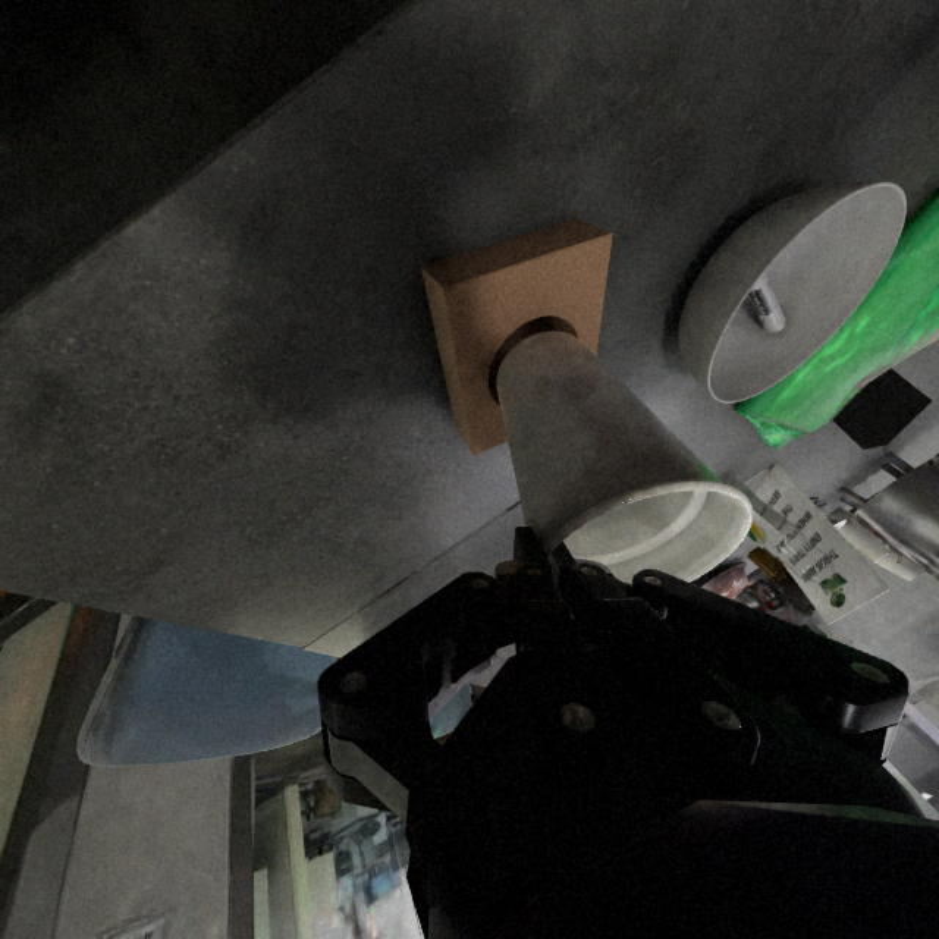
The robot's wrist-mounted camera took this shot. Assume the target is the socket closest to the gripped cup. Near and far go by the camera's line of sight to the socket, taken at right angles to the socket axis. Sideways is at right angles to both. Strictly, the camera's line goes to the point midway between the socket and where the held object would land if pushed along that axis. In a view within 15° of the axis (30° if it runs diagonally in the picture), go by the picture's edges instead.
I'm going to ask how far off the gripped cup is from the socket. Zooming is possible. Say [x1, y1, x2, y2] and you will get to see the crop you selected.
[400, 110, 830, 540]
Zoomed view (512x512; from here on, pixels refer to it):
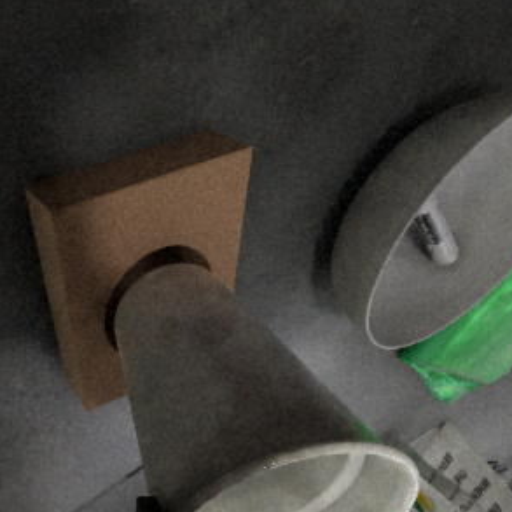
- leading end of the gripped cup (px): (168, 315)
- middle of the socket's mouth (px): (159, 306)
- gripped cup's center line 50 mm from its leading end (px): (196, 367)
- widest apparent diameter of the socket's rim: 130 px
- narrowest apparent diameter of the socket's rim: 88 px
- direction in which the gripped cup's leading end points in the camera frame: [-0.14, -0.70, 0.70]
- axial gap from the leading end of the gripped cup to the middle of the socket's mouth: 11 mm
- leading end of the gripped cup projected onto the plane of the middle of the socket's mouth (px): (159, 307)
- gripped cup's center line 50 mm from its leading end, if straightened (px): (220, 364)

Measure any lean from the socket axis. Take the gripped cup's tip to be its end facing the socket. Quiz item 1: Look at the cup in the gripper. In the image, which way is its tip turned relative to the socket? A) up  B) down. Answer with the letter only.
A

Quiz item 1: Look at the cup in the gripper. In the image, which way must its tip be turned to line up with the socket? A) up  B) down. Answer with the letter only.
B

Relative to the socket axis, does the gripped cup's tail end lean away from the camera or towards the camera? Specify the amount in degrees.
towards, 12 deg

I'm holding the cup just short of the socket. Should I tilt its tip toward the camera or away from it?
Toward the camera.
